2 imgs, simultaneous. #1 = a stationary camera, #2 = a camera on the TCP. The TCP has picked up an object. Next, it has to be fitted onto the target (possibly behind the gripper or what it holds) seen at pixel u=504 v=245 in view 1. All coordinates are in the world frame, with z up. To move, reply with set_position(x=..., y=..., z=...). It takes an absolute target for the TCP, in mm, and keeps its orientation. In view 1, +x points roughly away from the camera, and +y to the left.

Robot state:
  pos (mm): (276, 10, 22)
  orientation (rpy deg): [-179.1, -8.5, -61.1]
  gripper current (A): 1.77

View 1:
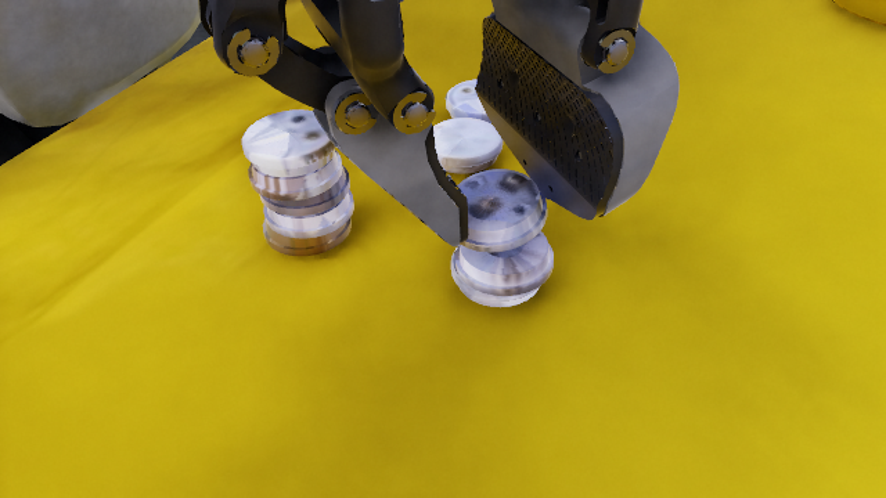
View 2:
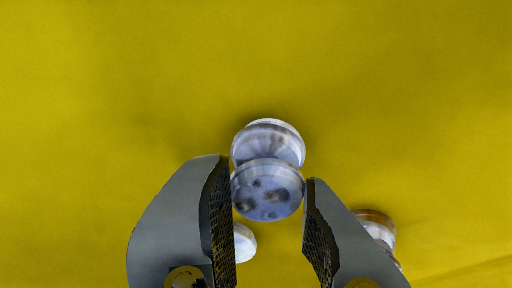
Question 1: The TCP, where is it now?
(276, 10, 22)
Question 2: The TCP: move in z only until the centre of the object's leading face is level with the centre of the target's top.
set_position(x=276, y=10, z=14)
